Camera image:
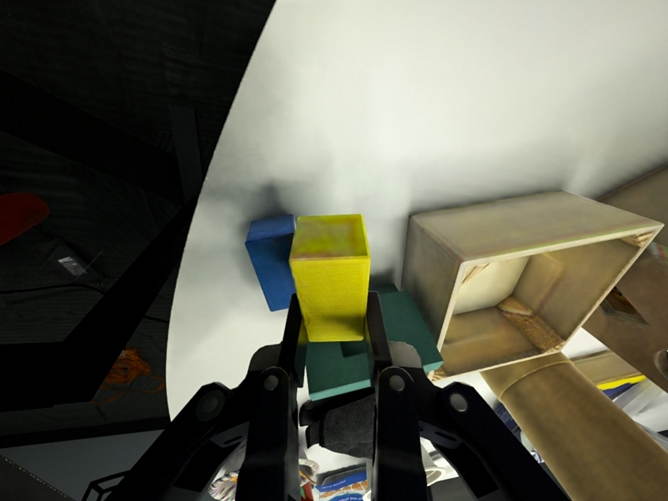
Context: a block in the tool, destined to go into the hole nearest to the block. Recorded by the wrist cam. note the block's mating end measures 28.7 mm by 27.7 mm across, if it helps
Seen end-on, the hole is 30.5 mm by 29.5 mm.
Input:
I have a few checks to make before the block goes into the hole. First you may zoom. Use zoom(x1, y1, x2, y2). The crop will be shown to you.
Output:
zoom(210, 150, 470, 410)
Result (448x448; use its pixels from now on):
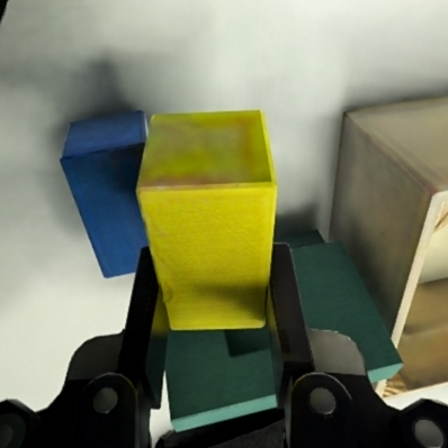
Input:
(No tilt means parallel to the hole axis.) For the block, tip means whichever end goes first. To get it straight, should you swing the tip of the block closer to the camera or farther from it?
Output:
farther
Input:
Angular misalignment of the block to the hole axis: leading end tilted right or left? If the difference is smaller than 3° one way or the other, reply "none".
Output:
none
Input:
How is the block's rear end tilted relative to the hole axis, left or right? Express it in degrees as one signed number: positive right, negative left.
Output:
0
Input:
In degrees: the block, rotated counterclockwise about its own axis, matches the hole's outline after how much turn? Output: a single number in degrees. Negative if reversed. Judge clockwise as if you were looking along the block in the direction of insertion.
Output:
11
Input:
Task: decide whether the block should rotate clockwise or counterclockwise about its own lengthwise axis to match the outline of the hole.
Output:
counterclockwise
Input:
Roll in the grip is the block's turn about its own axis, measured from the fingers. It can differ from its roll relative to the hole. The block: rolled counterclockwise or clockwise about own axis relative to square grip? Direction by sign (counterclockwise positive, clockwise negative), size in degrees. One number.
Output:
1
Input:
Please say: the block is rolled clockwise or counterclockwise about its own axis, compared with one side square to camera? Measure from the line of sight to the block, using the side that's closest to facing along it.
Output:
clockwise
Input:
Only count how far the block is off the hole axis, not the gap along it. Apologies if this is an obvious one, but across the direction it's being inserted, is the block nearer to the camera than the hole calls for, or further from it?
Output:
nearer
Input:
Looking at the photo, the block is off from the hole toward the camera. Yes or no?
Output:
Yes
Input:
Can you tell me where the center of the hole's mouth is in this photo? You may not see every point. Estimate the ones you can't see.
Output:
(258, 311)
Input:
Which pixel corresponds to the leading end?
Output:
(216, 289)
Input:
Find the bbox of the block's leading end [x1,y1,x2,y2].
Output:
[169, 252, 265, 331]
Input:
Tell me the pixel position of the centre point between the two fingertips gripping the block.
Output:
(216, 261)
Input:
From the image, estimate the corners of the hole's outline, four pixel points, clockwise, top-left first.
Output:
(213, 286), (282, 271), (307, 339), (229, 357)
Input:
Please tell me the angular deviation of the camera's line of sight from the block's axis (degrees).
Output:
32°
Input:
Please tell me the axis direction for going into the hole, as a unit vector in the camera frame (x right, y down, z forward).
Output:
[0.05, 0.67, 0.74]
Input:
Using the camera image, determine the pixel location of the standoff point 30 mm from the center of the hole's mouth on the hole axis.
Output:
(260, 275)
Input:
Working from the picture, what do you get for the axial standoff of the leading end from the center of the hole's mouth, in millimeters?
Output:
35.5 mm
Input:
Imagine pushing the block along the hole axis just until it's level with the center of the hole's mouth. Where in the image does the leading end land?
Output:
(220, 330)
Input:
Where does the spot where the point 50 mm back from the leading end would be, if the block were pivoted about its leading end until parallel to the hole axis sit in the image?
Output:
(206, 190)
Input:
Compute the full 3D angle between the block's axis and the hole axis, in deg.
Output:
6°
